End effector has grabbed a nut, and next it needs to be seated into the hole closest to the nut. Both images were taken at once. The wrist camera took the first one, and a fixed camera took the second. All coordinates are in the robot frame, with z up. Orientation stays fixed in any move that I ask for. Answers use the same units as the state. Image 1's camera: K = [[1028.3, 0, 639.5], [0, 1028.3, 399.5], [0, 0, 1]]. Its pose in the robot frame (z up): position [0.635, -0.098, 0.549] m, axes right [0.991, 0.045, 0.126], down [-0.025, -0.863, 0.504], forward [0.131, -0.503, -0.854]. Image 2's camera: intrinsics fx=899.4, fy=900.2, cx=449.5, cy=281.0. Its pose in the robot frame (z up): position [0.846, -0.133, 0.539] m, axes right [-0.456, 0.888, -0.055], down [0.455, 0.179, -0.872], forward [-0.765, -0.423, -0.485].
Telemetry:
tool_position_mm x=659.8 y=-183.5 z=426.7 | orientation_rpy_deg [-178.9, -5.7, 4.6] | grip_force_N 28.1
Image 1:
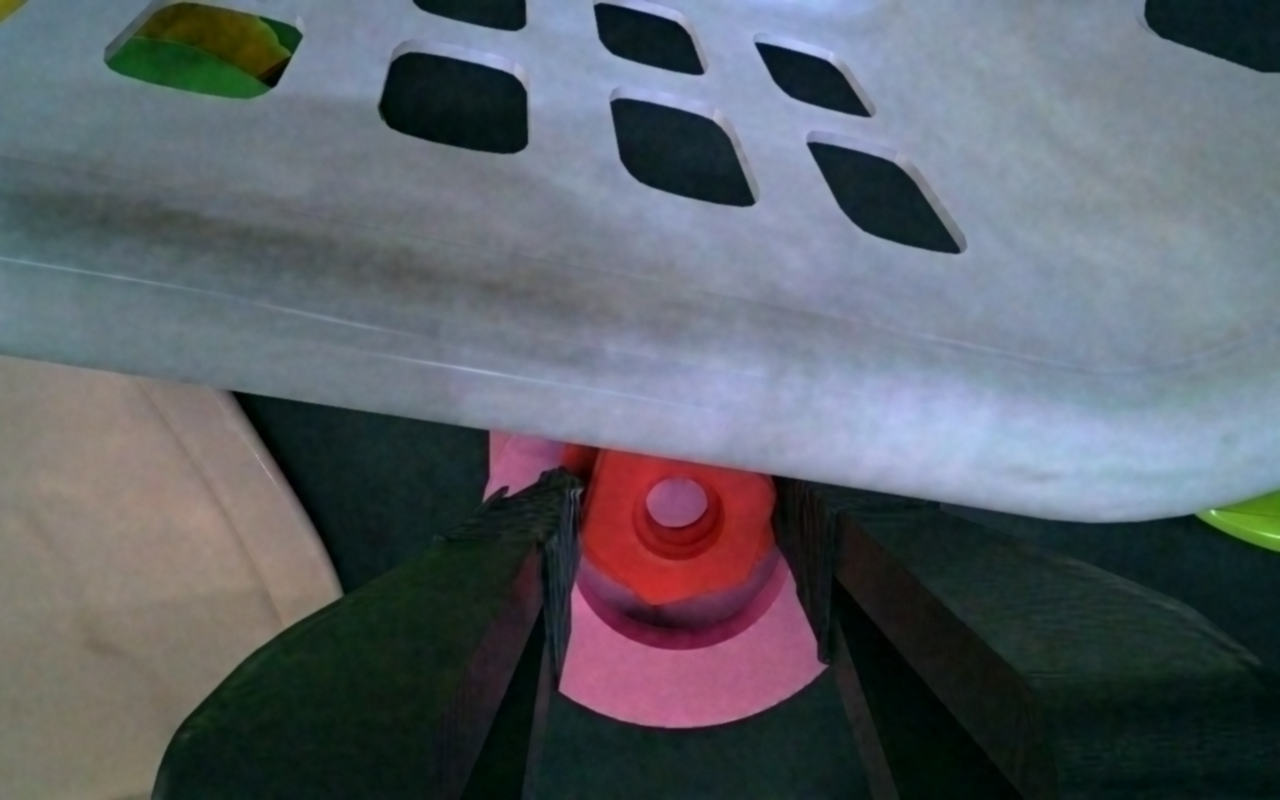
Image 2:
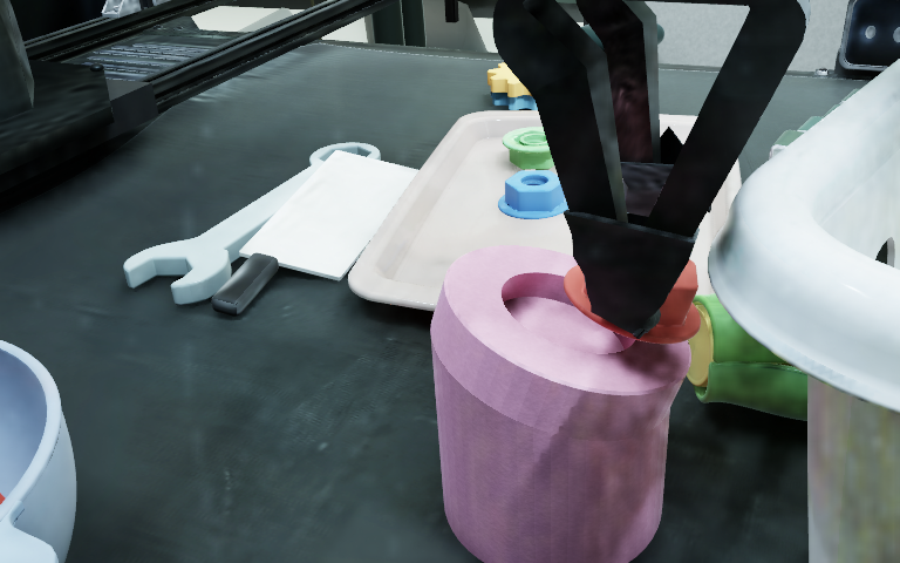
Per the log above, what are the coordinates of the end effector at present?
x=659.8 y=-183.5 z=426.7
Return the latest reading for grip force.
28.1 N
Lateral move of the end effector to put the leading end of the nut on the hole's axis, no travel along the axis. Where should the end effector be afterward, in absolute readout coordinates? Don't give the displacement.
x=661.3 y=-196.1 z=430.7
